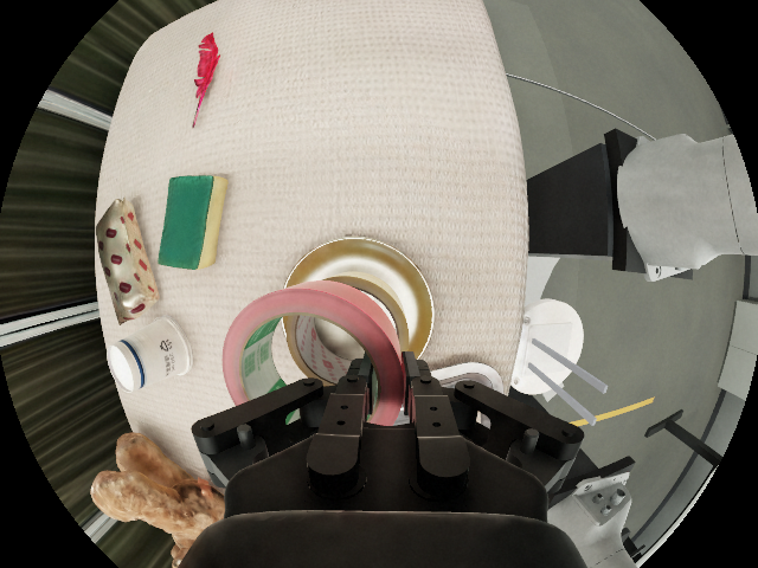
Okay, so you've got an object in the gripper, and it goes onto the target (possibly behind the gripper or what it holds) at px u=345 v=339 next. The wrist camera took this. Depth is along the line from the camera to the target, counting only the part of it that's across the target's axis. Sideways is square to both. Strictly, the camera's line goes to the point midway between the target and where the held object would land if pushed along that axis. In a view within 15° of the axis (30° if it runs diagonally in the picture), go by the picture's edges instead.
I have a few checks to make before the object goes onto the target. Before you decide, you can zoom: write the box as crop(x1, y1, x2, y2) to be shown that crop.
crop(250, 240, 480, 470)
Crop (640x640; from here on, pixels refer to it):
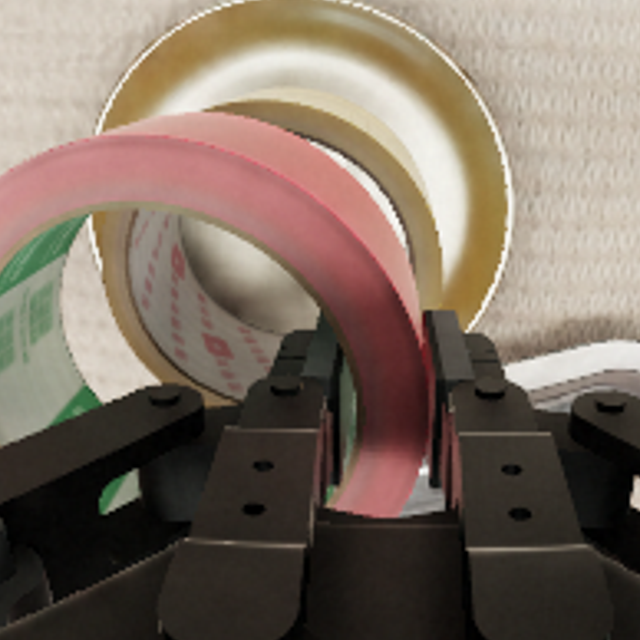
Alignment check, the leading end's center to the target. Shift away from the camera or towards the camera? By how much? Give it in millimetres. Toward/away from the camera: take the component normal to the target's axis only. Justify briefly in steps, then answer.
Leading end at [205, 323], target at [265, 277]
Gap along the axis ≈ 19.3 mm
Pushed straight on, it lands at [223, 296]
Its miss has a component of 37.7 px away from the camera
Scale that way ≈ 3.5 px/mm
Offset = 37.7 / 3.5 = 10.8 mm
=> 10.8 mm towards
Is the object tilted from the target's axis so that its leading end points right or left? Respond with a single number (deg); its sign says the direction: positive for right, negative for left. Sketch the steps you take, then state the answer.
Leading end at [205, 323]
30 mm back along its center line: [172, 375]
If it were straight, that would be at [170, 377]
The difference has a component of 0.0 px right
At about 4.97 px/mm, that's 0.0 / 4.97 = 0.0 mm
Its back end leans asin(0.0 / 30) = 0° that way
=> 0
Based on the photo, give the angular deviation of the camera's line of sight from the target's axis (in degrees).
21
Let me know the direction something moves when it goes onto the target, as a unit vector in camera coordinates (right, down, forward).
[0.04, -0.11, 0.99]
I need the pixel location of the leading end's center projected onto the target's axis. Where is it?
[252, 303]
